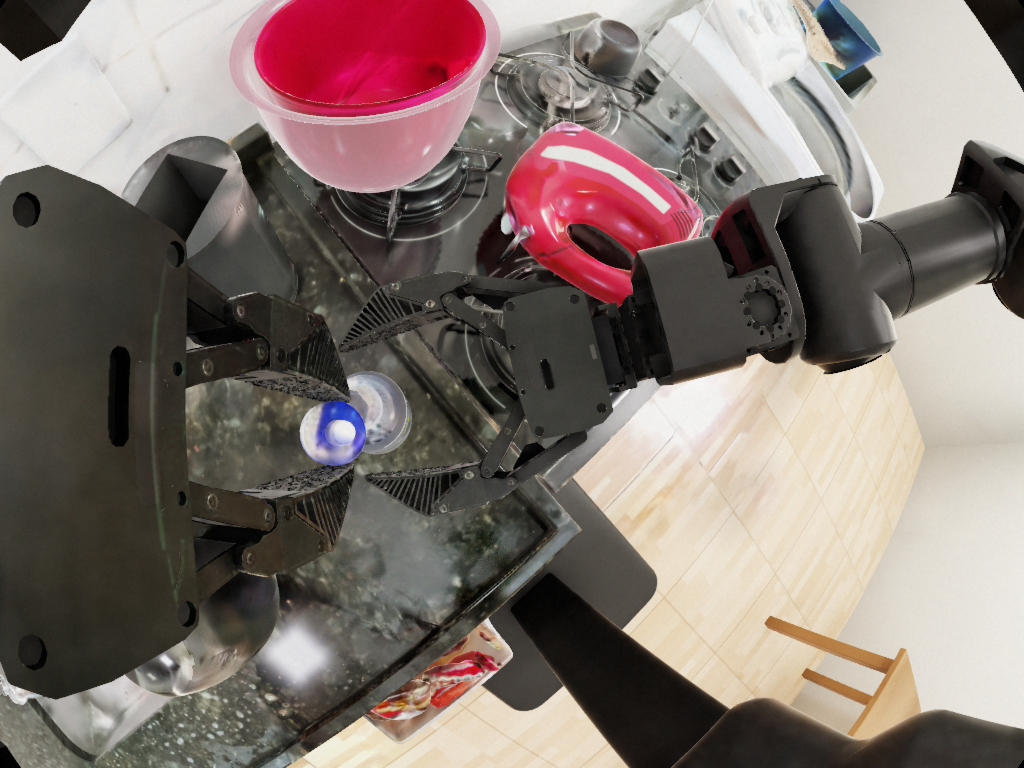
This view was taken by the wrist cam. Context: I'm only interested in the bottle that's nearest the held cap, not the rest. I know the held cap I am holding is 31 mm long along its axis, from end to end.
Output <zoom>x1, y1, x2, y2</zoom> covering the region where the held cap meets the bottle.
<zoom>250, 360, 420, 530</zoom>
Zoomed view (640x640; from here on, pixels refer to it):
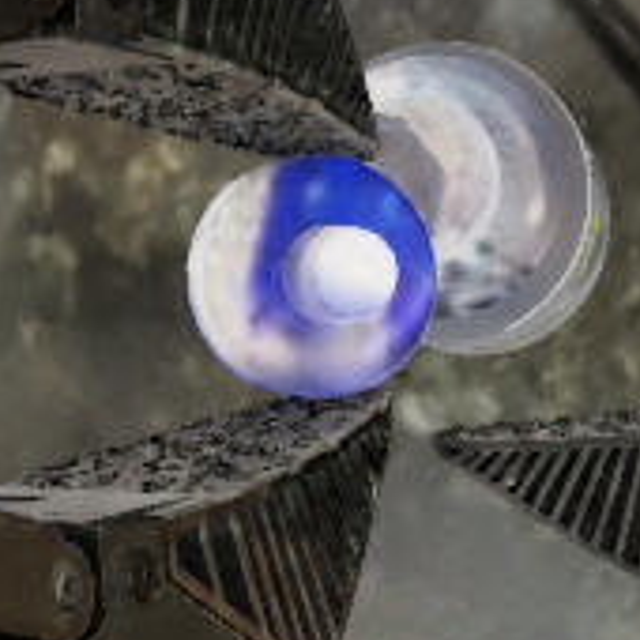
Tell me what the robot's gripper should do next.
Swing the held cap's tail end 21 degrees left, pivoting on its leading end. Shift the held cap 5.0 mm right and 12.4 mm up in the image. Then push it straight on.
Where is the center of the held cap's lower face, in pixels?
(298, 277)
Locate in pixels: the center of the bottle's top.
(359, 192)
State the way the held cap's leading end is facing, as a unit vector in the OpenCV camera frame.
[-0.59, 0.12, 0.80]
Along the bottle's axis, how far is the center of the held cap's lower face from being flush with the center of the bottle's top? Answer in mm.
Hard to tell from nearly end-on: probably 8 to 33 mm. A look from the side would settle it.
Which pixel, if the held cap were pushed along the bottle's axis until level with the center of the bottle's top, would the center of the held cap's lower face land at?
(322, 278)
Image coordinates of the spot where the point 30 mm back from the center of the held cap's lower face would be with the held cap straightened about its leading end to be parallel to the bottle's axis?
(256, 275)
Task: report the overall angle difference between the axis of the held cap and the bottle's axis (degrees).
21 degrees
